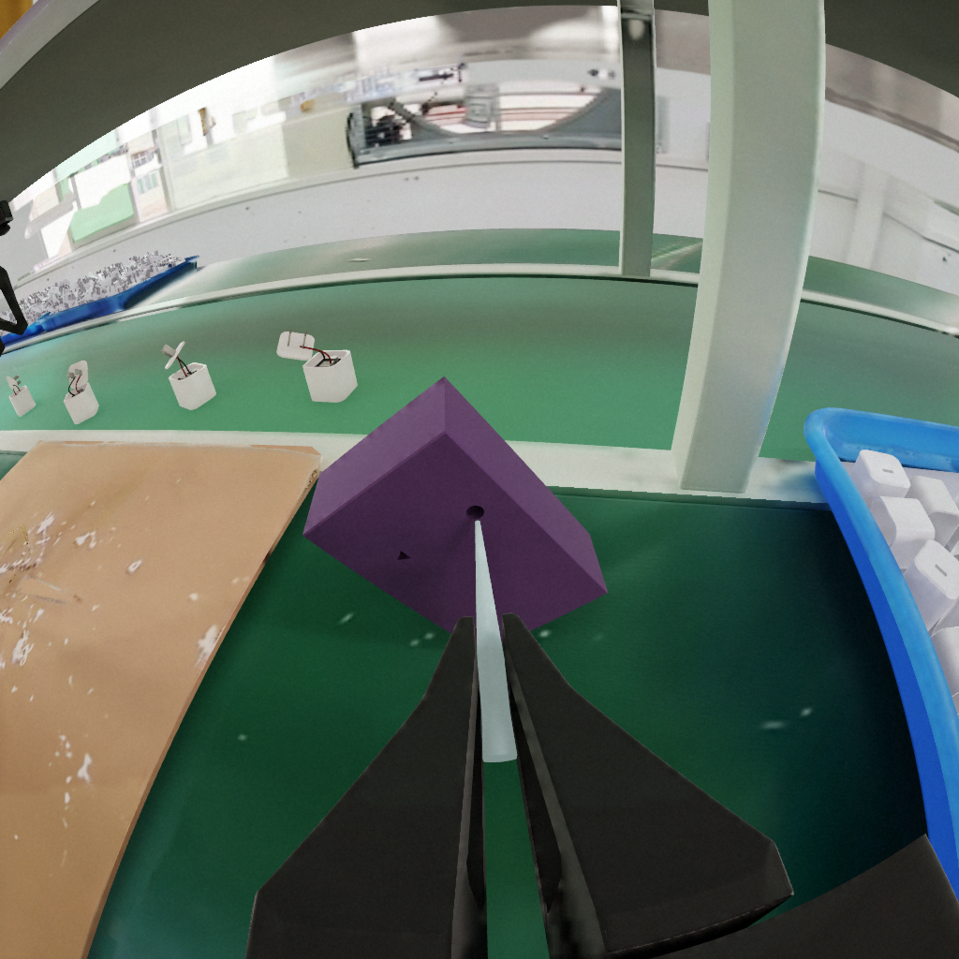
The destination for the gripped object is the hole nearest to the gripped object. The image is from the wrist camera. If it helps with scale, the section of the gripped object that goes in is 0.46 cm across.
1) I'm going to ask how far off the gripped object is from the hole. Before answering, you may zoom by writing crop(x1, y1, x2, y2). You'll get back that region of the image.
crop(400, 450, 570, 620)
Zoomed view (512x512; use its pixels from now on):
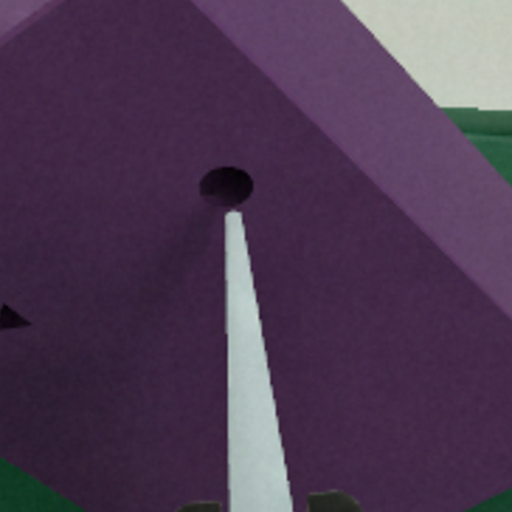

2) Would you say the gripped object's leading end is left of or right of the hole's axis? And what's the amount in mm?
0 mm

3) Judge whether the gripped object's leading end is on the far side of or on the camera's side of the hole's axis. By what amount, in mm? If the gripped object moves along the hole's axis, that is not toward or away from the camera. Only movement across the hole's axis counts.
0 mm

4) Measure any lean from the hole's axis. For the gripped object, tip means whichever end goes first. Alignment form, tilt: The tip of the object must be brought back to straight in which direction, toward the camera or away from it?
The tip must be brought back 7° away from the camera.

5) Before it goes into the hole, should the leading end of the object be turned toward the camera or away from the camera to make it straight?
away
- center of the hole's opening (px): (226, 187)
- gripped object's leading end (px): (233, 216)
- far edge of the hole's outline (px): (227, 207)
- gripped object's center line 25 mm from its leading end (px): (255, 449)
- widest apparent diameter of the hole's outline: 55 px
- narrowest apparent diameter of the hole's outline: 40 px
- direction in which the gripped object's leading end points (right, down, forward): [-0.07, -0.71, 0.70]

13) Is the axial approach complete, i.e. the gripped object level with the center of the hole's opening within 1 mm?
no
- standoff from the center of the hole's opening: 4 mm
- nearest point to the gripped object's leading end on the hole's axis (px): (228, 213)
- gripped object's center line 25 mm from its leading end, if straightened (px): (253, 430)
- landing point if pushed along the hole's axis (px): (231, 190)
